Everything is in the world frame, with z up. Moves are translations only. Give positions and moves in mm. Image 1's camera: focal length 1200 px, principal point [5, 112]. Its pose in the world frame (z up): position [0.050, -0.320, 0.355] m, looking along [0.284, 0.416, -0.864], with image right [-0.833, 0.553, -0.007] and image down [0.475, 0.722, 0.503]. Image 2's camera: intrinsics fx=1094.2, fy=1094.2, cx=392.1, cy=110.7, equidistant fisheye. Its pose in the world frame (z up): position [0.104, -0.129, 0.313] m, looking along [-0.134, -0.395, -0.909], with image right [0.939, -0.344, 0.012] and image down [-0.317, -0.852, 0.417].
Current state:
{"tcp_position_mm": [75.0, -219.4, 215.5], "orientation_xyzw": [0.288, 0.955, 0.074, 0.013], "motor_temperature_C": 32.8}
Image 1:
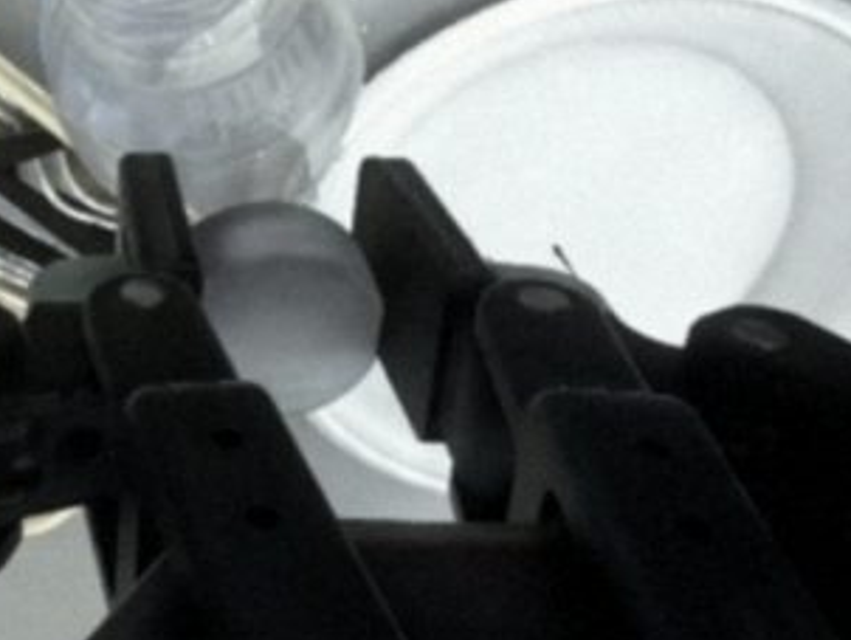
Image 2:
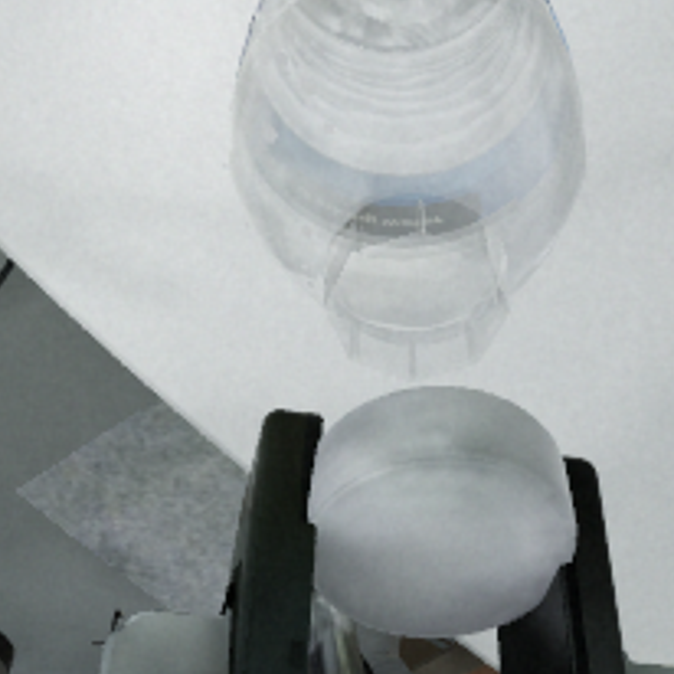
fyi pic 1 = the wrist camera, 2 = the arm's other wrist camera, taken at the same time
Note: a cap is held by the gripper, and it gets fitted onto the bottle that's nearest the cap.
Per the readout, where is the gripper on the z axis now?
215.5

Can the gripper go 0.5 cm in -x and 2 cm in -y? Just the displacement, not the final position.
[-5.0, -20.0, 0.0]
